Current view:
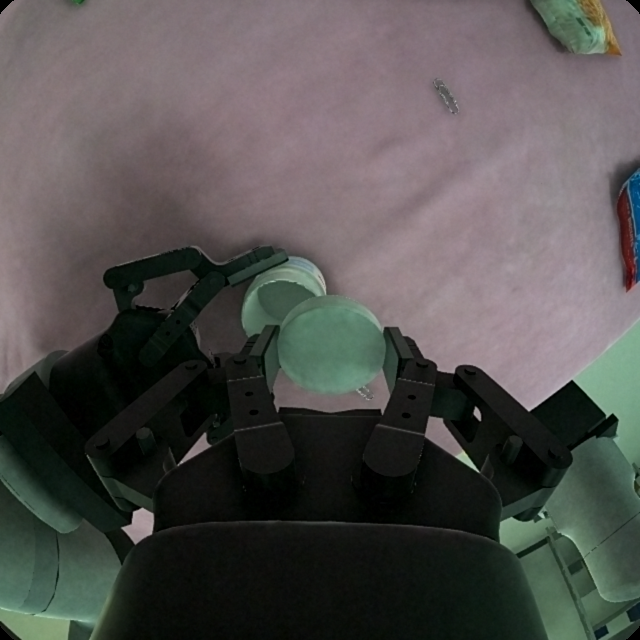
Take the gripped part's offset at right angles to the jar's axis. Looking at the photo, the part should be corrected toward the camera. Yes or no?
Yes
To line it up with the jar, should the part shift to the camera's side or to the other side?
the camera's side
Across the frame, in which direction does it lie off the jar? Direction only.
right
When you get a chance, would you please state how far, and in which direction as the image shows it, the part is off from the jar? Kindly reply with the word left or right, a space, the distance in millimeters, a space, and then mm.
right 26.8 mm
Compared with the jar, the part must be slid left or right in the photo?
Left
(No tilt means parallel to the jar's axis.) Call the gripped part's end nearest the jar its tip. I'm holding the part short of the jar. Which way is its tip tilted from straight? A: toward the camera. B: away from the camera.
A
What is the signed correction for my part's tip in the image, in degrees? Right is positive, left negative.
-3°
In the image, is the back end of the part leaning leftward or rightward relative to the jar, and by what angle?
Leftward, 3°
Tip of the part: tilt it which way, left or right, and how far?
3° to the left
